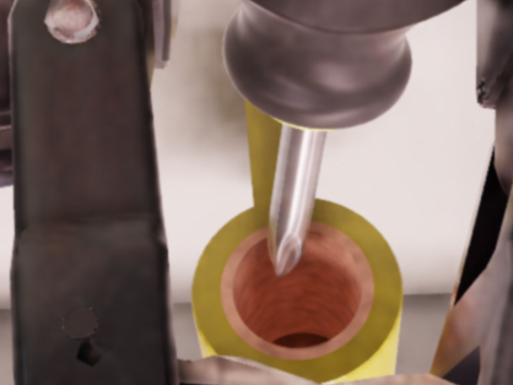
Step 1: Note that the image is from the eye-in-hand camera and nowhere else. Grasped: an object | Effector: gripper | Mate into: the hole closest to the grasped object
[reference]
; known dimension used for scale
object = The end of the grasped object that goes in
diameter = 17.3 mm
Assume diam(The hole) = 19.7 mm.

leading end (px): (280, 273)
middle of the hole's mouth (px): (297, 287)
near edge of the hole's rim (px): (301, 348)
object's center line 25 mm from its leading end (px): (300, 159)
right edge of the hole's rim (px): (362, 282)
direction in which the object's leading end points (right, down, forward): [-0.15, 0.72, 0.67]
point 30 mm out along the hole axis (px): (292, 187)
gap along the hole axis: 0.5 mm
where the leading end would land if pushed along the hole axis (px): (280, 274)
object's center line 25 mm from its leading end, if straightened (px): (274, 190)
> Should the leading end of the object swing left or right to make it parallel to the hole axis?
right
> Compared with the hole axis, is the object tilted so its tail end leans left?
no
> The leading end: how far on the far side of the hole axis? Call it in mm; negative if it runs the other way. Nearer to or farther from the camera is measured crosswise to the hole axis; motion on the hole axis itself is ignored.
2.3
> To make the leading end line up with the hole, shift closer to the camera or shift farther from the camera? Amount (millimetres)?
2.3 mm closer
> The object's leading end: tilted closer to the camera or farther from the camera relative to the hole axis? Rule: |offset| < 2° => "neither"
closer
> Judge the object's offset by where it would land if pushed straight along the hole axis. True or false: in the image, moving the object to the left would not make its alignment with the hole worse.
False
